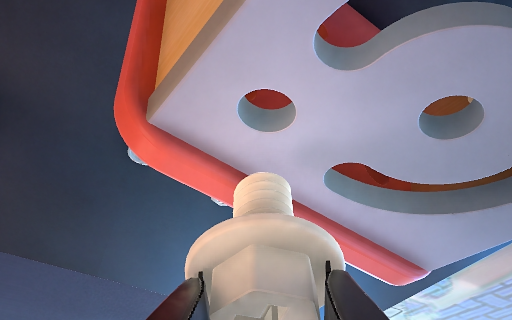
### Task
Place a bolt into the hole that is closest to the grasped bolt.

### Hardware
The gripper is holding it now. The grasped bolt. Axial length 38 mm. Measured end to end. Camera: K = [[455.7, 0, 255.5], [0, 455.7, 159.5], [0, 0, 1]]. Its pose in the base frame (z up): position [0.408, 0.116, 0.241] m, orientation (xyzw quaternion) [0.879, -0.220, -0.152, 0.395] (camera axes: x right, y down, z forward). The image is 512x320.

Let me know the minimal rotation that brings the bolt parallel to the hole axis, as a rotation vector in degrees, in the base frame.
[7, -11, 0]
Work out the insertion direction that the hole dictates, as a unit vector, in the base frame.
[0.00, 0.00, -1.00]
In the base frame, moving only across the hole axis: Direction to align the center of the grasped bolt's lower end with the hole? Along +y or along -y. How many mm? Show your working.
Move right ≈ -1.4 mm, along [0.83, -0.56, 0.00]
Move farther from the camera ≈ -8.5 mm, along [-0.56, -0.83, 0.00]
y: -1.4 × -0.56 + -8.5 × -0.83 = 7.8 mm
Answer: 7.8 mm +y
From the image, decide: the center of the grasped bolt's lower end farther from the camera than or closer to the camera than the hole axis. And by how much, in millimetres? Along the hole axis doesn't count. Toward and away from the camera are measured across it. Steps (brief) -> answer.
Leading end at (263, 188), hole at (266, 111)
Gap along the axis ≈ 18.7 mm
Pushed straight in, it lands at (269, 134)
Its miss has a component of 22.0 px farther from the camera
Scale that way ≈ 2.6 px/mm
Offset = 22.0 / 2.6 = 8.5 mm
Answer: 8.5 mm farther
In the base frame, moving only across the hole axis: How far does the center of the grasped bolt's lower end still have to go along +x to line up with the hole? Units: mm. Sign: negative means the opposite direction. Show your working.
Move right ≈ -1.4 mm, along [0.83, -0.56, 0.00]
Move farther from the camera ≈ -8.5 mm, along [-0.56, -0.83, 0.00]
x: -1.4 × 0.83 + -8.5 × -0.56 = 3.6 mm
Answer: 3.6
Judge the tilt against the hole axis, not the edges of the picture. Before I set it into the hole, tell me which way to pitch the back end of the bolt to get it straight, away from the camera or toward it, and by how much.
Away from the camera by 12°
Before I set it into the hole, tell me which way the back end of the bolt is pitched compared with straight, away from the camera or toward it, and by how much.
Toward the camera by 12°
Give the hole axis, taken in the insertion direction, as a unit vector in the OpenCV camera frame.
[0.09, -0.76, 0.64]
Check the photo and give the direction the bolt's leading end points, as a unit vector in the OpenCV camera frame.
[-0.01, -0.62, 0.79]
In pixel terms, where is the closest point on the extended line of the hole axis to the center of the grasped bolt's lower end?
(260, 166)
